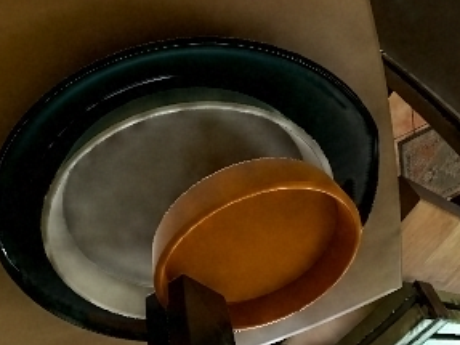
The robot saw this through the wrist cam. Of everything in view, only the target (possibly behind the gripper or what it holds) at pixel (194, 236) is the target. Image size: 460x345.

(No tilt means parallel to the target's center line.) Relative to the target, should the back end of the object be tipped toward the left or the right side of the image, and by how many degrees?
Toward the left side, 3 degrees
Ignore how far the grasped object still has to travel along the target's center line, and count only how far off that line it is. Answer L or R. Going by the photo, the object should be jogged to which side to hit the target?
L
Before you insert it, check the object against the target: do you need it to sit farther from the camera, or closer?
Farther
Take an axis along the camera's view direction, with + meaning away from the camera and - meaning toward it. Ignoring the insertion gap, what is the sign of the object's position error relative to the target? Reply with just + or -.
-
